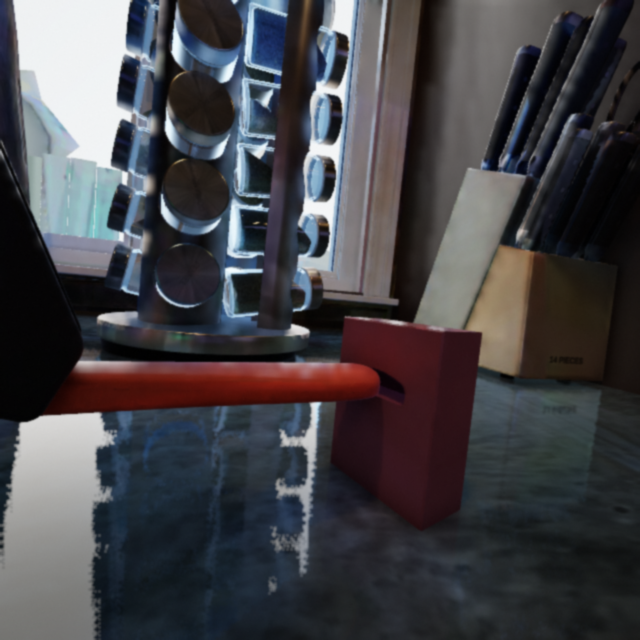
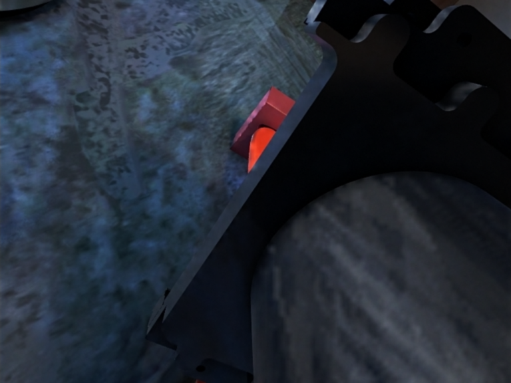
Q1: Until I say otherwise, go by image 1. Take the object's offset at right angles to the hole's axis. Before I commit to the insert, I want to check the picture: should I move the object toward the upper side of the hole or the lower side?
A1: Move it toward the lower side in the picture.
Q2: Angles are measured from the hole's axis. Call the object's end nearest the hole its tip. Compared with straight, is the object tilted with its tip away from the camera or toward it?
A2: It's tilted with its tip away from the camera.
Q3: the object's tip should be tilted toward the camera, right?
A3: yes
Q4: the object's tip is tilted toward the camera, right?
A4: no
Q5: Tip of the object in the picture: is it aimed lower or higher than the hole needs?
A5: lower
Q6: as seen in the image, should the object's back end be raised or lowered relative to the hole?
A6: it should be lowered.
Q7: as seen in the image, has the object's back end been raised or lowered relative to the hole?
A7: it's been raised.
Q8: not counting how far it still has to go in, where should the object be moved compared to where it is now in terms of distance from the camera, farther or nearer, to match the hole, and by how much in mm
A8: nearer, 2.2 mm
